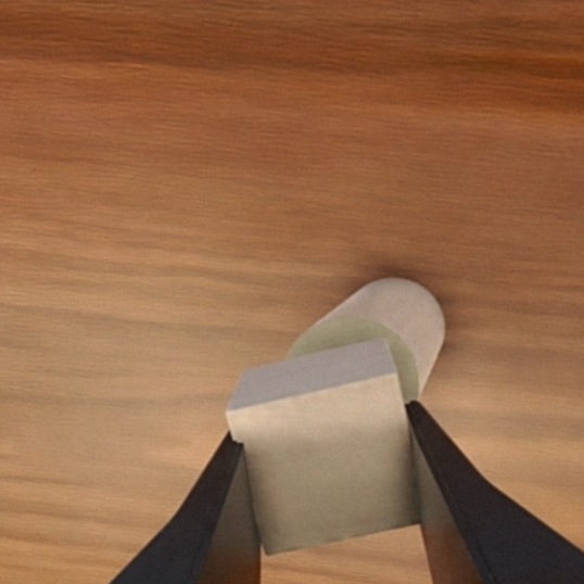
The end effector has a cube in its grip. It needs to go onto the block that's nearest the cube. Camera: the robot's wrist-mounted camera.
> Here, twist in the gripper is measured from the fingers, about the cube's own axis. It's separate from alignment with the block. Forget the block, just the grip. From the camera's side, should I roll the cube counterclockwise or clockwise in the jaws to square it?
clockwise
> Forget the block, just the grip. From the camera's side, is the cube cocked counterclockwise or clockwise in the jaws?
counterclockwise
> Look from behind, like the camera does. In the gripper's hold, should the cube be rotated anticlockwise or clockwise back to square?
It should be rotated clockwise by 6 degrees.
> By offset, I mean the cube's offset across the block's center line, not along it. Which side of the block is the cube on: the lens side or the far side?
the far side
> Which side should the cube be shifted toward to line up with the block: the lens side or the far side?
the lens side
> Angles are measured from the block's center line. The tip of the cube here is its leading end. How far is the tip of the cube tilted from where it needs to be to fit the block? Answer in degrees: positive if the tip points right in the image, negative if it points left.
-4°
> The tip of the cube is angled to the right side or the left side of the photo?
It is angled to the left side.
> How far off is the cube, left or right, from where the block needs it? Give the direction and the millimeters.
3.6 mm left
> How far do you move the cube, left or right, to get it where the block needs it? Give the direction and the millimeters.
3.6 mm right
